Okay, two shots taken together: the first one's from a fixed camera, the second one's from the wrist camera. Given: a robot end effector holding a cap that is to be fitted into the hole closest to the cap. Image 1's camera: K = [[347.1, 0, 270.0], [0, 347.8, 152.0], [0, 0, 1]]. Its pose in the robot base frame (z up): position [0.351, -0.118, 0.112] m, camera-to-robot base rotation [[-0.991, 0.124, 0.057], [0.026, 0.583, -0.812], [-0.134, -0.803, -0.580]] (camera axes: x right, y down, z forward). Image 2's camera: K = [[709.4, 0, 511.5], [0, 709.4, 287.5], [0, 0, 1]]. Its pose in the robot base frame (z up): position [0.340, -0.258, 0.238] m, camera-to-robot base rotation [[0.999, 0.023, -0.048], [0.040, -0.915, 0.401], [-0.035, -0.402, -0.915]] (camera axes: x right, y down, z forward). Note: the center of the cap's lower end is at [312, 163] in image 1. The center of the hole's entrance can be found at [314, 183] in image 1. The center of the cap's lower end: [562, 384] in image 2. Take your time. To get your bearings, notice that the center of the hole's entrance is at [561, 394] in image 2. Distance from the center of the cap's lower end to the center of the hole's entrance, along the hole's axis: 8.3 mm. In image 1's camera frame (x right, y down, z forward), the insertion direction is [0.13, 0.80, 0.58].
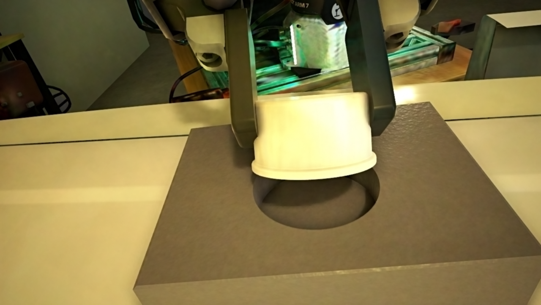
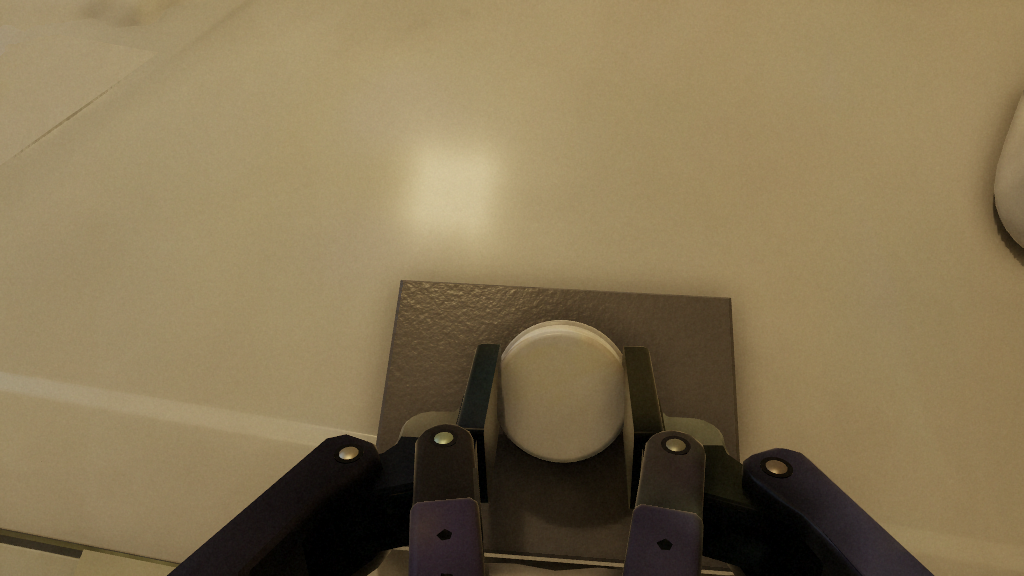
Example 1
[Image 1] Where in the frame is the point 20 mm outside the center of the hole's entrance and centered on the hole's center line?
[310, 131]

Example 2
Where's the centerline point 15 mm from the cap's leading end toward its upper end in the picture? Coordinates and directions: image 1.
[309, 115]

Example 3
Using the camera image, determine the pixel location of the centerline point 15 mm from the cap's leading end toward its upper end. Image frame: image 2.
[561, 393]

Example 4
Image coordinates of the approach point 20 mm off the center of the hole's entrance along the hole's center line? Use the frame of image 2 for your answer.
[563, 373]

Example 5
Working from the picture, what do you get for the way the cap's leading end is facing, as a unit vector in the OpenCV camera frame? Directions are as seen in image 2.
[0.09, -0.02, 1.00]

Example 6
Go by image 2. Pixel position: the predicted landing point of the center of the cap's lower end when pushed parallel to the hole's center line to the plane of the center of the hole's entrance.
[561, 392]

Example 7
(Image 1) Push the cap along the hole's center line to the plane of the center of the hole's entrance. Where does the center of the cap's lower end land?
[314, 184]

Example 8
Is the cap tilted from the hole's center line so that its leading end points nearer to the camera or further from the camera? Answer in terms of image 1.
Nearer

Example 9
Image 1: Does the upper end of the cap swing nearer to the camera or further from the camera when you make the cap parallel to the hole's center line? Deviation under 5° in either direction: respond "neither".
Nearer

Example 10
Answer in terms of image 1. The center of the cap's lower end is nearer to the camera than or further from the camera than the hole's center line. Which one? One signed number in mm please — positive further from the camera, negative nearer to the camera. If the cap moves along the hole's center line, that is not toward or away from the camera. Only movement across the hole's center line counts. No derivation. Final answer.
-0.4
